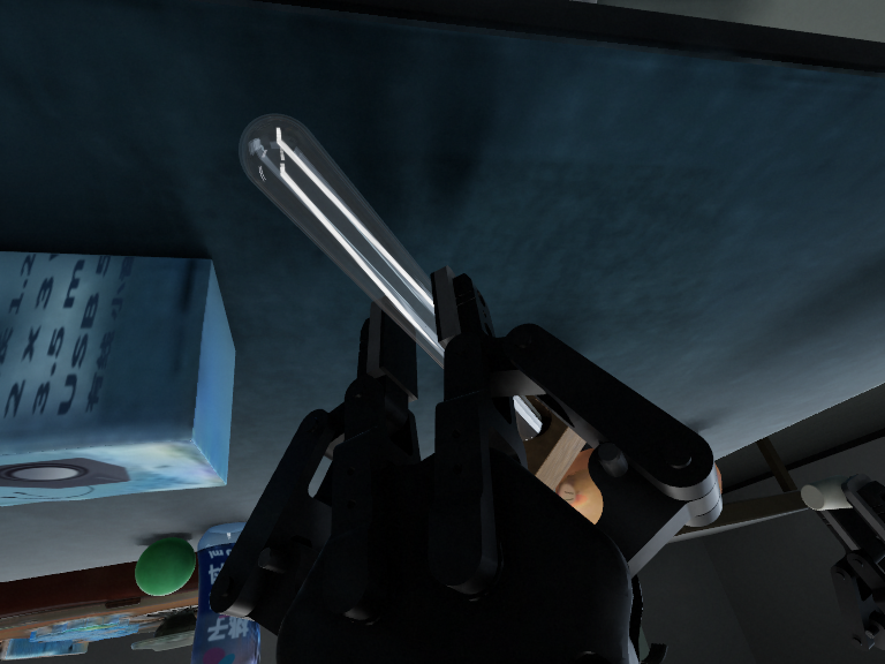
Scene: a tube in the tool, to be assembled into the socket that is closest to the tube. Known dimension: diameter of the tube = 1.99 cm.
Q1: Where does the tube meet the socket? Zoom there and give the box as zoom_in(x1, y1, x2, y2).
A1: zoom_in(460, 370, 580, 490)
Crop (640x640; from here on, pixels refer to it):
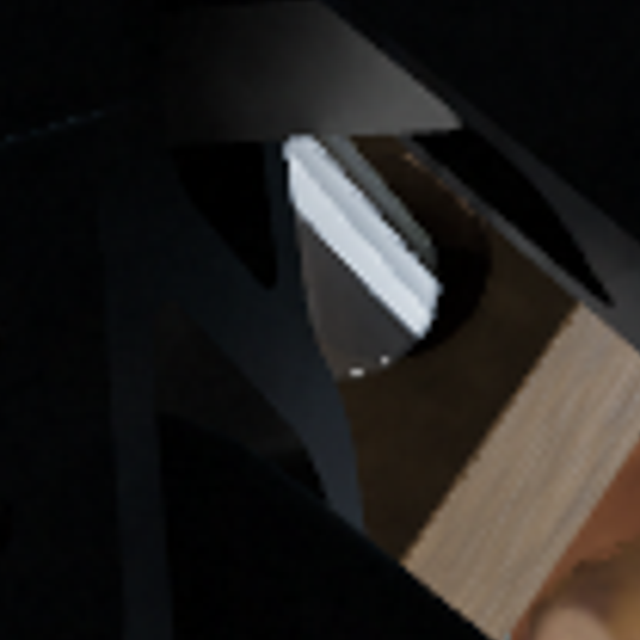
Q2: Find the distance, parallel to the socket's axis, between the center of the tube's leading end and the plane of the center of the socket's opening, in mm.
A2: 14.2 mm
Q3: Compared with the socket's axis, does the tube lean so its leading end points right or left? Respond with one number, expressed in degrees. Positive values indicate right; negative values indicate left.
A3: 6
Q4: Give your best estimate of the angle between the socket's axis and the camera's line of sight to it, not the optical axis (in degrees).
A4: 19 degrees
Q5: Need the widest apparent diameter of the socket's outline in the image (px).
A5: 211 px
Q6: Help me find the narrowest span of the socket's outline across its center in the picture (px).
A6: 204 px
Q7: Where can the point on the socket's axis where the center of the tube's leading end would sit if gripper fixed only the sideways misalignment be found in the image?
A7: [356, 219]
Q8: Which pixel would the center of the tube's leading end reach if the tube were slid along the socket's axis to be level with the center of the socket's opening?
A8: [375, 322]
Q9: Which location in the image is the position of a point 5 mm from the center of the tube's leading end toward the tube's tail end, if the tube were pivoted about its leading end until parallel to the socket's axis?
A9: [336, 276]
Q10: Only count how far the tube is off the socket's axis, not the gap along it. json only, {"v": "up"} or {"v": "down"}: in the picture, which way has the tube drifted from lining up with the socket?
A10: {"v": "down"}
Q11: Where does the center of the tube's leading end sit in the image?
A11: [347, 288]
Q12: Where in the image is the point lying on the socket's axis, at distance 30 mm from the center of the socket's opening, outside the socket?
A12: [323, 175]
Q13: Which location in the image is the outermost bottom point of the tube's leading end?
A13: [351, 379]
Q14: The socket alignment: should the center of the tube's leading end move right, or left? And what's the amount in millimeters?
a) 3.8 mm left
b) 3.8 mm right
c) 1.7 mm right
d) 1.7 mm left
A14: c
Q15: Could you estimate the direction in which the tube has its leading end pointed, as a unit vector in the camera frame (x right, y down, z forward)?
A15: [0.46, 0.51, 0.73]
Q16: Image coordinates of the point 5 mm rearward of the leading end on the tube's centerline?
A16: [331, 271]
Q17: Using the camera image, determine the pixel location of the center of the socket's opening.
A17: [384, 255]
